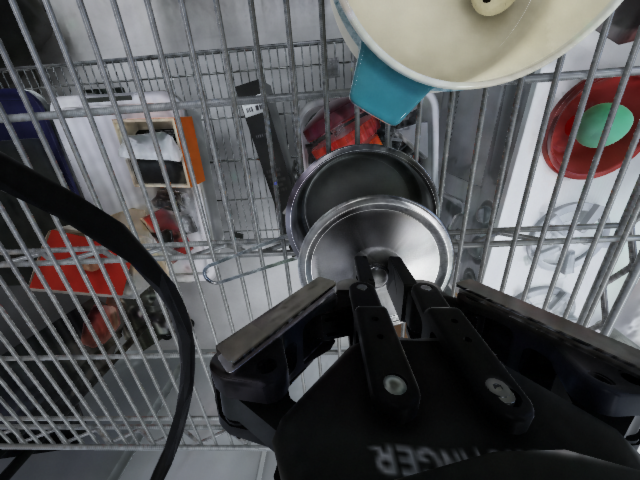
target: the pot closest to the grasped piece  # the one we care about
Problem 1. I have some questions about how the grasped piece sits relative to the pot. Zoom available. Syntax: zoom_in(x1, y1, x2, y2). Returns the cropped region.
zoom_in(200, 100, 560, 460)
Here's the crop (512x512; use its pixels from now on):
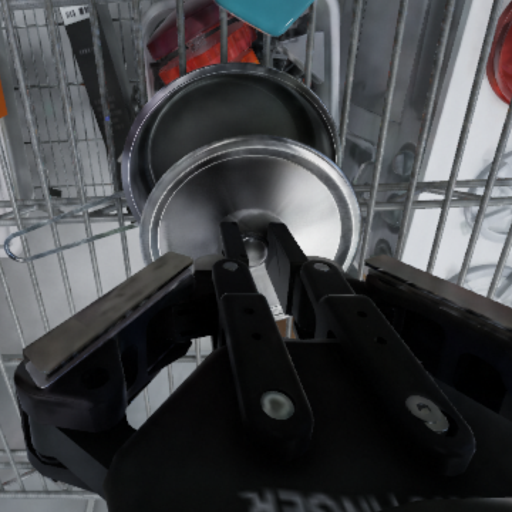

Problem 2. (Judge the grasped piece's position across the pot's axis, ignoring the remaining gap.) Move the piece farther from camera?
No

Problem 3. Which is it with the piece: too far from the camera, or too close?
Too far from the camera, 27.4 mm.

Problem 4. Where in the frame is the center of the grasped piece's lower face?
(247, 240)

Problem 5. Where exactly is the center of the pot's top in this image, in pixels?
(230, 177)

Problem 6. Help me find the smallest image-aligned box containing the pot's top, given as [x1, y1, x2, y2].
[122, 62, 343, 268]

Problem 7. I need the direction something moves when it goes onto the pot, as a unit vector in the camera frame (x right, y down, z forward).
[0.04, -0.42, 0.91]

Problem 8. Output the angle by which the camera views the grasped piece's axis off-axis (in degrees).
32.5 deg

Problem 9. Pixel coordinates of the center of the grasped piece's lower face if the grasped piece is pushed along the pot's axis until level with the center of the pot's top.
(244, 228)
